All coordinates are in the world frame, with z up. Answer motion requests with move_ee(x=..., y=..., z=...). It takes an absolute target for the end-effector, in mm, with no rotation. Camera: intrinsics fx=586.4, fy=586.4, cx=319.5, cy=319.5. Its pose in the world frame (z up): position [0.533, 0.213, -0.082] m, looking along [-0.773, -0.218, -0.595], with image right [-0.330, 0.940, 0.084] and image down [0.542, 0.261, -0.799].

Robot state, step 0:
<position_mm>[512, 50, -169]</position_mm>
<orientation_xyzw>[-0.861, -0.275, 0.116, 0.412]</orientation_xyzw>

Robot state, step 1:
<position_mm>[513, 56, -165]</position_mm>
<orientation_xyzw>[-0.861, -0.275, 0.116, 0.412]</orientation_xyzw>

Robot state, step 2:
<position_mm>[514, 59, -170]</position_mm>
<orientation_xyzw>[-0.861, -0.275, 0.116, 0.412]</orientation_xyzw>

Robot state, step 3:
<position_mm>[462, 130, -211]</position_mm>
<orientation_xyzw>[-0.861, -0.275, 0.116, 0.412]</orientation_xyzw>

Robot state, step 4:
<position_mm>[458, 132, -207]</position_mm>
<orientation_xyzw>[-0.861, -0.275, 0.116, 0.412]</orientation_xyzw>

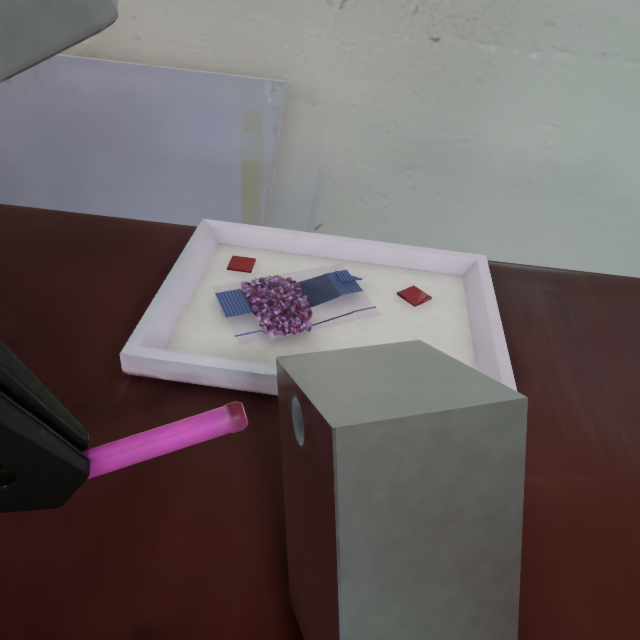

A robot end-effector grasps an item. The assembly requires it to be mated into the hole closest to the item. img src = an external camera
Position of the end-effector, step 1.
[513, 56, -165]

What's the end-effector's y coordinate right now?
132 mm
